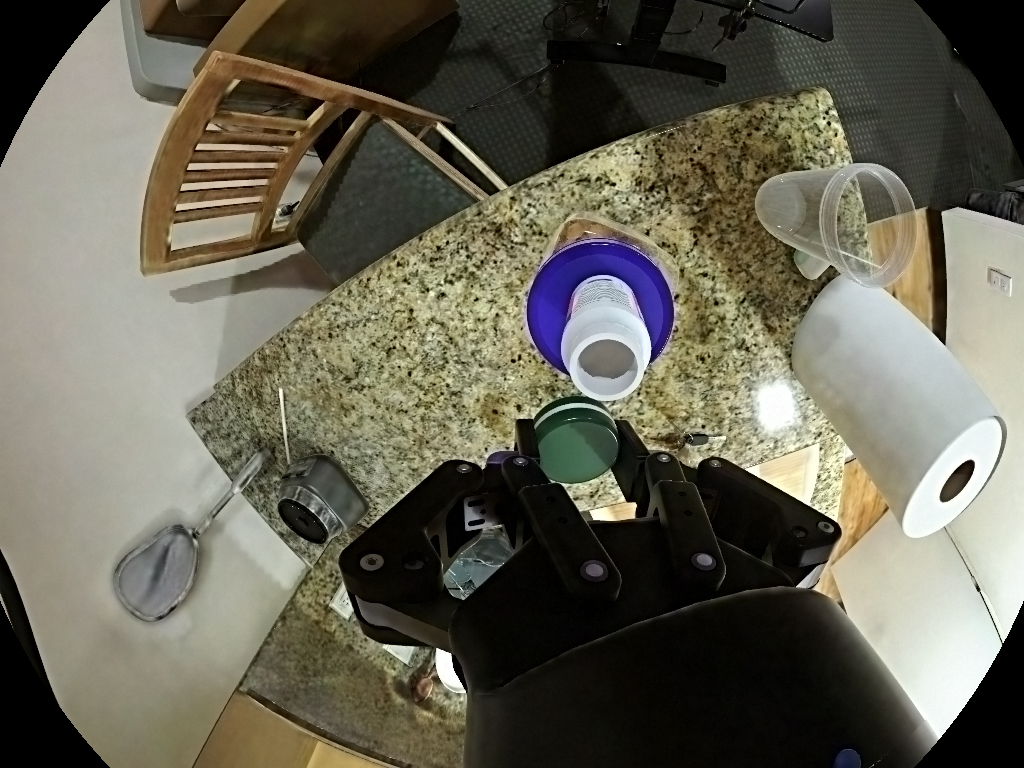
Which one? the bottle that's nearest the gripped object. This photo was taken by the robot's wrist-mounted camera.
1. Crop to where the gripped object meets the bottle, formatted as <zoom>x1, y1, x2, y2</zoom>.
<zoom>460, 310, 700, 550</zoom>
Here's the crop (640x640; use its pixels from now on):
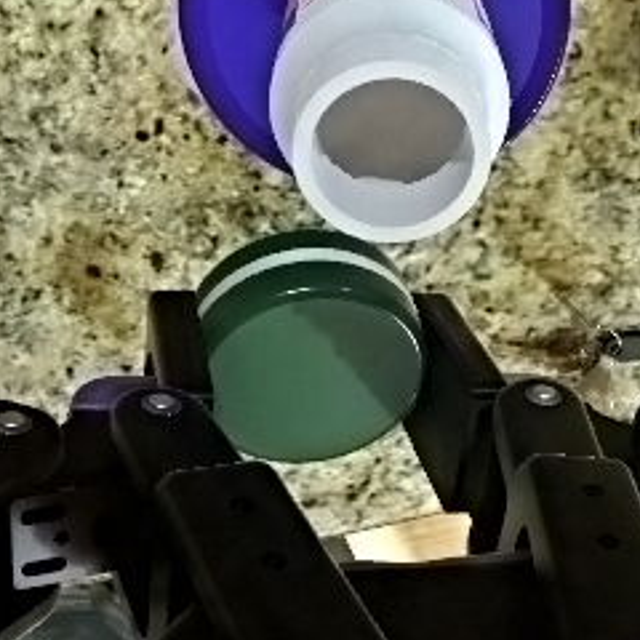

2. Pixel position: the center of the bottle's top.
(392, 155)

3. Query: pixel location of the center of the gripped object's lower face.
(299, 324)

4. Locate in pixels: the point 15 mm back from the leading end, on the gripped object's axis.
(311, 384)

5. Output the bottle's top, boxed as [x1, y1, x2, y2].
[291, 60, 492, 243]

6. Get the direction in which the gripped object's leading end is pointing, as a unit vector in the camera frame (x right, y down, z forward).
[0.00, -0.53, 0.85]

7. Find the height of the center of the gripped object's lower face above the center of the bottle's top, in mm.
32.7 mm

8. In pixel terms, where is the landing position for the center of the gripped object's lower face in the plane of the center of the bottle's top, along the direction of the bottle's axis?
(310, 226)

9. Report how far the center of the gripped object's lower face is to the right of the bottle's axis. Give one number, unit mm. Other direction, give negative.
-15.1

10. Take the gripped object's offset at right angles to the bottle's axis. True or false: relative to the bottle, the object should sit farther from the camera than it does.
False

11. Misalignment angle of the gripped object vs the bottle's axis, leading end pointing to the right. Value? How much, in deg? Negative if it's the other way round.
-11

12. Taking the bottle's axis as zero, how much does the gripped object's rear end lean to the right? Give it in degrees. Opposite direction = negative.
11

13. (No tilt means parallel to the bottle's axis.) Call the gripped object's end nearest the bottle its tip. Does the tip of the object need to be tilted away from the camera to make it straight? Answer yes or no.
yes

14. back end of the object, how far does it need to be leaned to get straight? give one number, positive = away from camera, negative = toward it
-4°

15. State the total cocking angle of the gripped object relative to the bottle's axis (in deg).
12°
